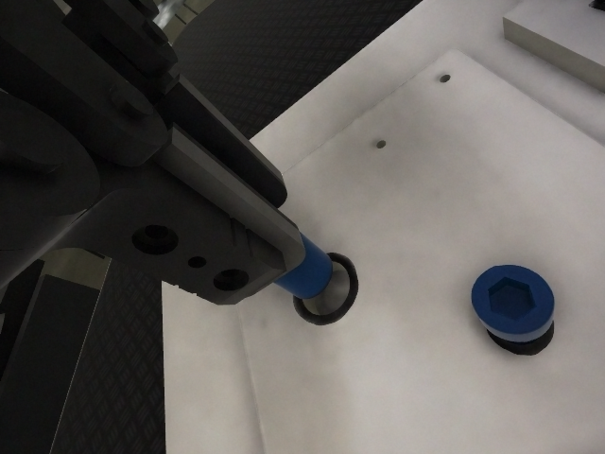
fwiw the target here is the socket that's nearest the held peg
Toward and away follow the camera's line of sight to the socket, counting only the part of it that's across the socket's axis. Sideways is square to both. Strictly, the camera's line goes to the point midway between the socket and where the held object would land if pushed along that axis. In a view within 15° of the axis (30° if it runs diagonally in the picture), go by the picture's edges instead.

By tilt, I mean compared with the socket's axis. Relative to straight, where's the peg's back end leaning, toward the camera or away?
It's leaning away from the camera.
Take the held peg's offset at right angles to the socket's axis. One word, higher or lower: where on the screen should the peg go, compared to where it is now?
lower
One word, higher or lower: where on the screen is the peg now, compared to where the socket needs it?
higher
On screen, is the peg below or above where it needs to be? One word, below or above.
above
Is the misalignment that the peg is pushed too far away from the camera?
Yes
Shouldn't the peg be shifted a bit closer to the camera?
Yes
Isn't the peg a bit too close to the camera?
No
